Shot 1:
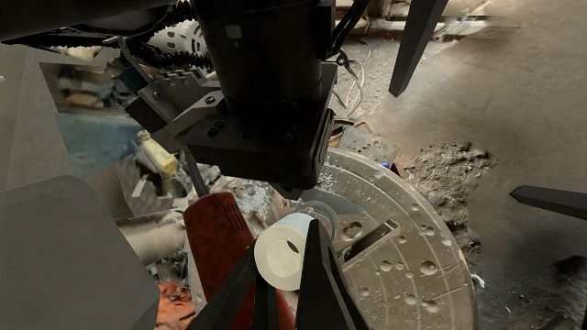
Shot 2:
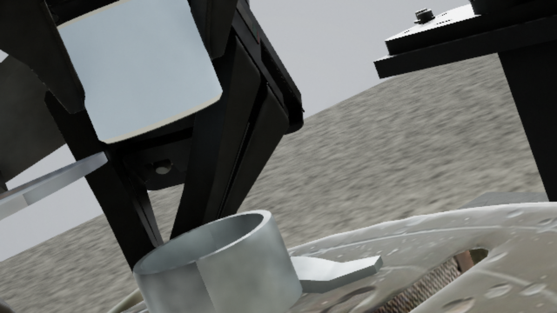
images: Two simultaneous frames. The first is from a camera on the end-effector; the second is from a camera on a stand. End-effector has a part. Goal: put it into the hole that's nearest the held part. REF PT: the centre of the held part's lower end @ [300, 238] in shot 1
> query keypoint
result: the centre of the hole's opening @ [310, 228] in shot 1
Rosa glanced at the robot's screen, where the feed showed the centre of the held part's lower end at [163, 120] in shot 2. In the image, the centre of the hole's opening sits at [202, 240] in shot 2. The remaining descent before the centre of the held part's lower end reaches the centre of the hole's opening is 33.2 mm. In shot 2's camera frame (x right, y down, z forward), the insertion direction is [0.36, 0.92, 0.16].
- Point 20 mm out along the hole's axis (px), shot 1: [303, 236]
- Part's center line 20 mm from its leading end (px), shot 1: [290, 249]
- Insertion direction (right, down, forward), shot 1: [0.33, 0.00, 0.94]
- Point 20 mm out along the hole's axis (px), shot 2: [173, 171]
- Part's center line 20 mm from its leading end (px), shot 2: [134, 48]
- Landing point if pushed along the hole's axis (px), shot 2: [210, 235]
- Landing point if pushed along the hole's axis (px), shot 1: [312, 225]
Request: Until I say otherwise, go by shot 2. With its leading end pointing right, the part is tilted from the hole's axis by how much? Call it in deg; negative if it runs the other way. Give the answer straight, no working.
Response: 0
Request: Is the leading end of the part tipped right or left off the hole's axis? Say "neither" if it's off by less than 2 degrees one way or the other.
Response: neither
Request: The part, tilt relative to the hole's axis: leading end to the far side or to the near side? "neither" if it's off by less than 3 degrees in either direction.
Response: neither
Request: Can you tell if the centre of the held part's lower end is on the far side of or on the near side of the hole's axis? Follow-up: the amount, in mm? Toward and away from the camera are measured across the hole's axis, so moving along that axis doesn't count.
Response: 2 mm to the far side
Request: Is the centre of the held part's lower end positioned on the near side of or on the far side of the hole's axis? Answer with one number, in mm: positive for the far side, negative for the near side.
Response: 2
